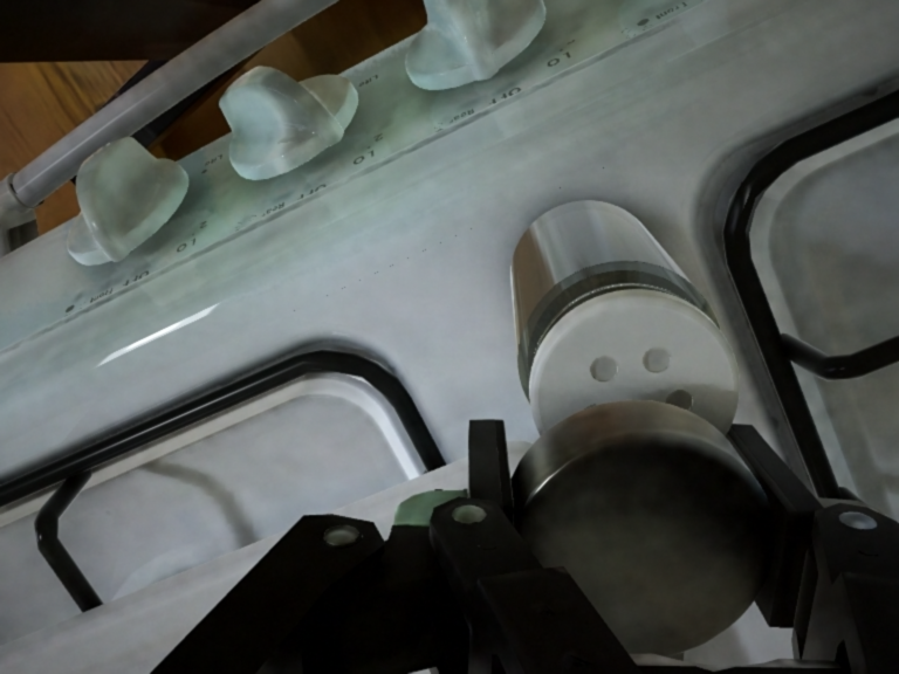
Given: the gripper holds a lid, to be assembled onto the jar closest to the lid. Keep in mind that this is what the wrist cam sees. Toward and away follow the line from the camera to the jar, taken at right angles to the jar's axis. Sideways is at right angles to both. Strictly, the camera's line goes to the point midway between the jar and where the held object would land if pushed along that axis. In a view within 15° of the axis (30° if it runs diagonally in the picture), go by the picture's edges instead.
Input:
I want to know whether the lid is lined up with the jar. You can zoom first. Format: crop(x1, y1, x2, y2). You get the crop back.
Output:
crop(270, 124, 820, 674)
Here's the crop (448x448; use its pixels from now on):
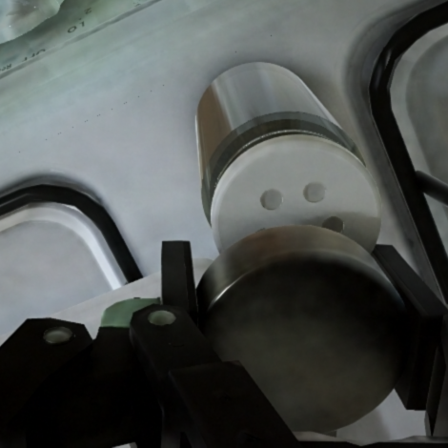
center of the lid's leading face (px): (289, 314)
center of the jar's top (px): (297, 222)
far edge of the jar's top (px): (320, 294)
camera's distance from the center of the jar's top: 16.1 cm
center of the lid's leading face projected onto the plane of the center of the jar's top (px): (280, 284)
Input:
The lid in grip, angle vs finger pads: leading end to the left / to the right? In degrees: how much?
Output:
0°
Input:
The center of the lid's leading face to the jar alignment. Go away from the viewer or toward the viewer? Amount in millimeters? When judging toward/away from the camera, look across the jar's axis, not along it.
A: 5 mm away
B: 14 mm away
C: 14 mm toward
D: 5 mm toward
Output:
C
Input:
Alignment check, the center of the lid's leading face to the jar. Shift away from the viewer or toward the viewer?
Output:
toward
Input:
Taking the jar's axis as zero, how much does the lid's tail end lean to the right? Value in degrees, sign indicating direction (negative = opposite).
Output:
3
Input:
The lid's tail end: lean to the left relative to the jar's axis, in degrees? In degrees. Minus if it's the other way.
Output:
-3
